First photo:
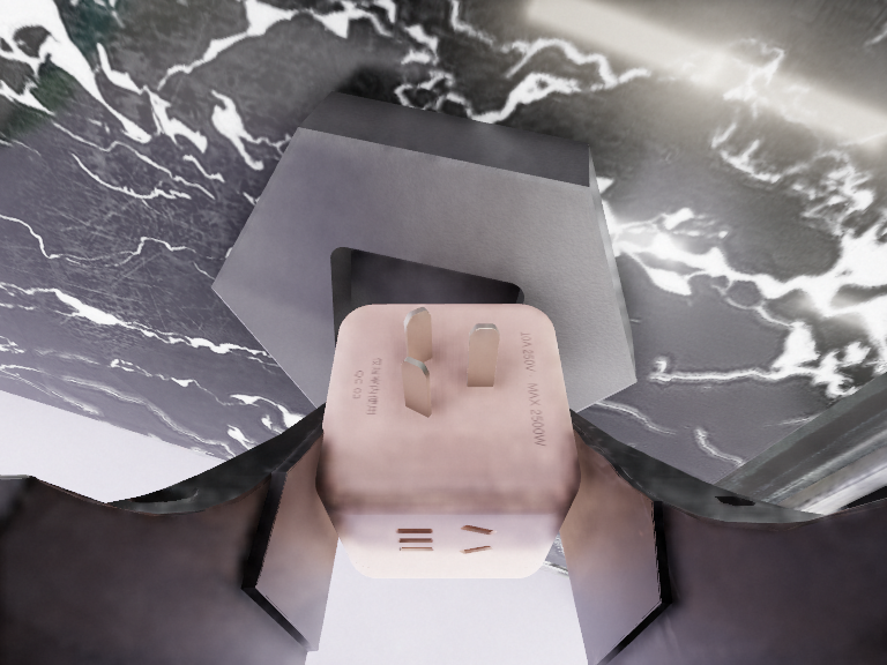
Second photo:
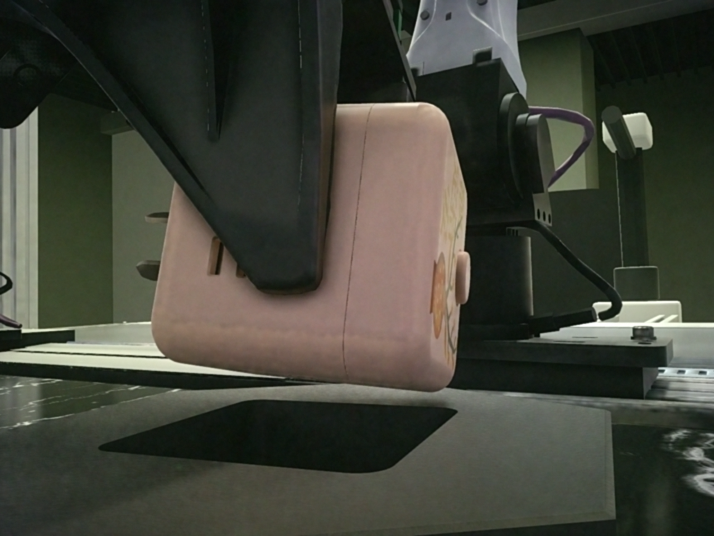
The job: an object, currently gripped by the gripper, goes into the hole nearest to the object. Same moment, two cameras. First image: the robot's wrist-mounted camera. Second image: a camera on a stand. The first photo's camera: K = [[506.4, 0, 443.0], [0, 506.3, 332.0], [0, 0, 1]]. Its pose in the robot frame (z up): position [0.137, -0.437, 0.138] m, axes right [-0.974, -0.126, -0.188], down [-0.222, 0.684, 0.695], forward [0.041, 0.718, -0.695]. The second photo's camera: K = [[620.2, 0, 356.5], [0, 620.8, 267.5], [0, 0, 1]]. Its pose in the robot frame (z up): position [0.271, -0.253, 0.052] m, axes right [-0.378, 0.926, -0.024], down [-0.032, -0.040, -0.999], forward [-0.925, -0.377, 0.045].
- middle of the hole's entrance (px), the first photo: [419, 335]
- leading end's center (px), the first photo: [446, 360]
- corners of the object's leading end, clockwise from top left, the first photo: [357, 300], [536, 300], [515, 406], [377, 406]
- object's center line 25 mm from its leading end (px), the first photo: [446, 430]
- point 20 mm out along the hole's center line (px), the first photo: [404, 381]
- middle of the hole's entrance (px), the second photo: [297, 426]
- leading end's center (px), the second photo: [315, 379]
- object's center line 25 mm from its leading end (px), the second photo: [328, 273]
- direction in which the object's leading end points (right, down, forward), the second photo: [-0.11, 0.97, -0.20]
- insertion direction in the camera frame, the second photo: [0.02, 1.00, -0.04]
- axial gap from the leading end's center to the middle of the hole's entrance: 8.6 mm
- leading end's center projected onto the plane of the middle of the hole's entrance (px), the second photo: [316, 416]
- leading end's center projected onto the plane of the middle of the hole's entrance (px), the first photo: [451, 341]

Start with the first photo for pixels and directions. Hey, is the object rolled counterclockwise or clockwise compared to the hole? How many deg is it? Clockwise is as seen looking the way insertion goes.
7° counterclockwise

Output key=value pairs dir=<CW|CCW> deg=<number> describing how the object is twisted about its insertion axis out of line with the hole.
dir=CCW deg=7

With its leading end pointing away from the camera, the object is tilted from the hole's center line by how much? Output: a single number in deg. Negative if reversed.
-3

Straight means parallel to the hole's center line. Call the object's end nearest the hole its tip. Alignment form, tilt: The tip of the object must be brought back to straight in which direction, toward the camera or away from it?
The tip must be brought back 3° away from the camera.

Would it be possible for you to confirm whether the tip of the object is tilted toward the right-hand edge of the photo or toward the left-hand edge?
It is tilted toward the left-hand edge.

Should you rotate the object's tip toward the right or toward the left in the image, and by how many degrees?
Toward the right, 11°

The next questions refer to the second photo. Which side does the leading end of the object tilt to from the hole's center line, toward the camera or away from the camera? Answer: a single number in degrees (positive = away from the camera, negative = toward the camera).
-8

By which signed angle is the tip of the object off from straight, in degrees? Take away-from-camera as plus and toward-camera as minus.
-8°
